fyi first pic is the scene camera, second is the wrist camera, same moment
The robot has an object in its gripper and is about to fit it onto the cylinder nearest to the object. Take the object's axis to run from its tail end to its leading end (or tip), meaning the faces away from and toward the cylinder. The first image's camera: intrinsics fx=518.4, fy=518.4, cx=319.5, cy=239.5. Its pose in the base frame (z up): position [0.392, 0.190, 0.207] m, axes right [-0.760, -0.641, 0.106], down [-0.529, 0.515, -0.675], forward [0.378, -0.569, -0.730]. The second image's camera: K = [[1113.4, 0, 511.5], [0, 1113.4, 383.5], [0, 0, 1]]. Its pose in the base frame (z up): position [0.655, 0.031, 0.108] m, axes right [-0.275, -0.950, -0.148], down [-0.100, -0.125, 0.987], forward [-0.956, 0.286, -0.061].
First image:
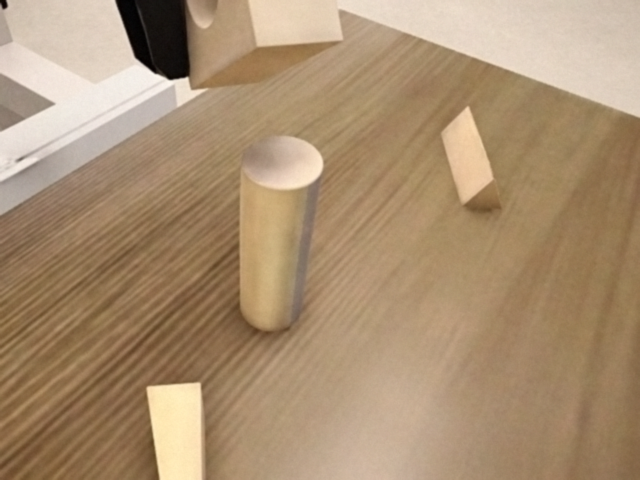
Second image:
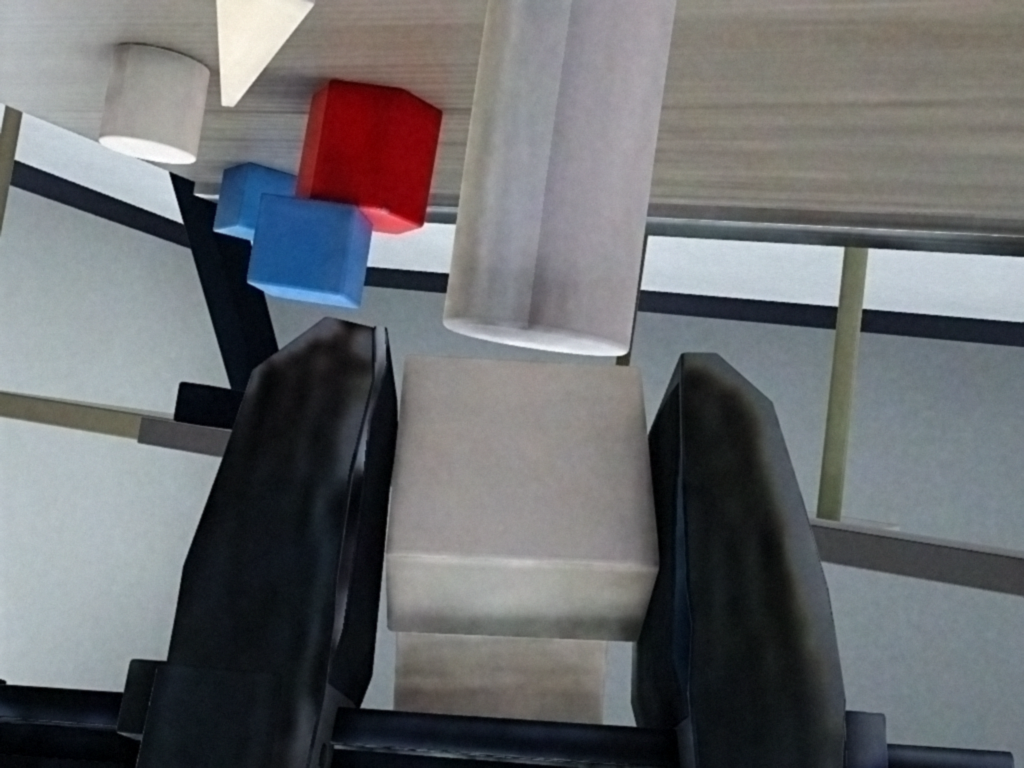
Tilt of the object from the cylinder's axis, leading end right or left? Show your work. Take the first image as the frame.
Leading end at x=258, y=68
20 mm back along its center line: x=246, y=6
If it were straight, that would be at x=260, y=9
The difference has a component of 15.3 px left
At about 3.17 px/mm, that's 15.3 / 3.17 = 4.8 mm
Its tail end leans asin(4.8 / 20) = 14° that way, so its leading end points right
So: Right
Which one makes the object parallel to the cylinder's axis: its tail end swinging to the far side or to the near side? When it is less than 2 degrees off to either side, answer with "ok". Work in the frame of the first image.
Near side
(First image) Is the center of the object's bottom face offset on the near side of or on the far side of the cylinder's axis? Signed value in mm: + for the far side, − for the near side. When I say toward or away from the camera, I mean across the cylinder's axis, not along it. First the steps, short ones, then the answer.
The first image: leading end at x=258, y=68, cylinder at x=282, y=159
The second image: leading end at x=506, y=512, cylinder at x=534, y=342
Let g be the gap along the axis, d the offset away from the first image's camera, and s the offset to the right in the first image
s ≈ -9.7 mm
In the first image it looks 29.6 mm out along the axis: 0.78 g + 0.62 d + 0.02 s = 29.6
In the second image it looks 24.3 mm out along the axis: 0.99 g - 0.09 d + 0.05 s = 24.3
Solving: g = 26.4 mm, d = 14.9 mm
So: 14.9
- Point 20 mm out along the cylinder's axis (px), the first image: x=286, y=111
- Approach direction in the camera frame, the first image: [-0.11, 0.67, 0.73]
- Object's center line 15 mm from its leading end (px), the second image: x=505, y=604
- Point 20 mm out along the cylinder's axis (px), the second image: x=515, y=467
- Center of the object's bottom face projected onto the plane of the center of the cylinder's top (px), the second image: x=534, y=329
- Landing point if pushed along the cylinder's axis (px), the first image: x=257, y=132
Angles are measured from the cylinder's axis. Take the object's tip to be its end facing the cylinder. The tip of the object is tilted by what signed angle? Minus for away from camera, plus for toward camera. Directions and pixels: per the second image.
-40°
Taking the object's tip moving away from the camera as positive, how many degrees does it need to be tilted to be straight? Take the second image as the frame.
-40°
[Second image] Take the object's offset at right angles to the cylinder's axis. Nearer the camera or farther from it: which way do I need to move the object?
Farther from it.
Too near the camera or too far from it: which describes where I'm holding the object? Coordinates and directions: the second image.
Too near the camera.
